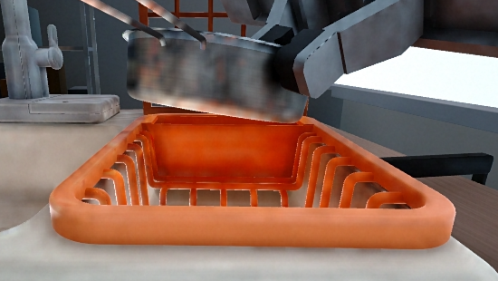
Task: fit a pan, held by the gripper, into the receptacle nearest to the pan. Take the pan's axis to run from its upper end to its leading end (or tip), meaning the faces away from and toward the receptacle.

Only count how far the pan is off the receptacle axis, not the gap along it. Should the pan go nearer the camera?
Yes
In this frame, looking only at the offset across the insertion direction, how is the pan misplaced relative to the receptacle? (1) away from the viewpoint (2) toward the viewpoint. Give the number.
1
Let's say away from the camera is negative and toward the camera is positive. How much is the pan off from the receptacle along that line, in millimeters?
-7.8 mm
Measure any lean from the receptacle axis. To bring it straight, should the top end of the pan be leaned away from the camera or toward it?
Lean it 8 degrees toward the camera.
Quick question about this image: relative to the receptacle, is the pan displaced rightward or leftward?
It's displaced leftward.
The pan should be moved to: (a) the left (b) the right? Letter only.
b
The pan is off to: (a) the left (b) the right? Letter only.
a
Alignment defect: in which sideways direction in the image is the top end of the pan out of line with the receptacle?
Right
